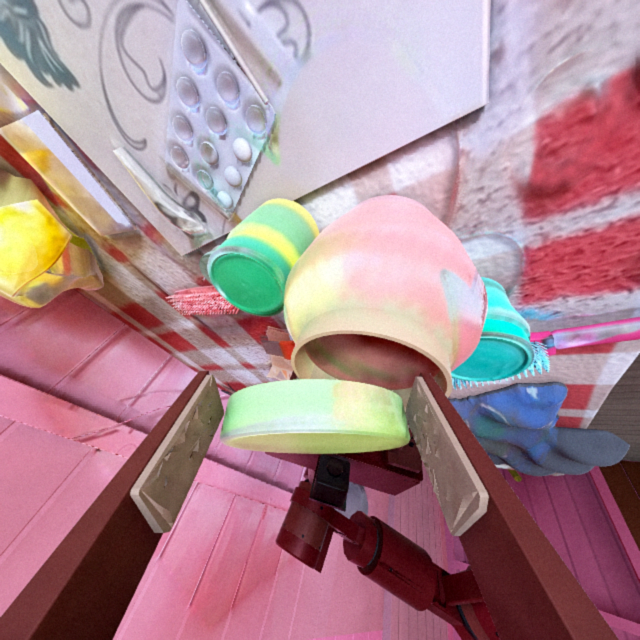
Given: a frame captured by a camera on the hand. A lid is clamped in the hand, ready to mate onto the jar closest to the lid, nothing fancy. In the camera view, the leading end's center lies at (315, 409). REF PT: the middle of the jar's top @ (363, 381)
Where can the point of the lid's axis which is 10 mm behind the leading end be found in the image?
(315, 431)

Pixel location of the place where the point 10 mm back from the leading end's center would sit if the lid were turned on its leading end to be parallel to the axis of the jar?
(310, 429)

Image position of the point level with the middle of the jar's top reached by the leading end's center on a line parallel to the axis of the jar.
(324, 379)

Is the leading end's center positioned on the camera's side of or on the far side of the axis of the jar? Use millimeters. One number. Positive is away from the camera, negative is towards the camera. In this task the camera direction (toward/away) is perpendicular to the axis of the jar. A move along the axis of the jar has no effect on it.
9.1

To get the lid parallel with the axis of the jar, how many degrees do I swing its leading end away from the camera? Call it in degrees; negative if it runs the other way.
6.2
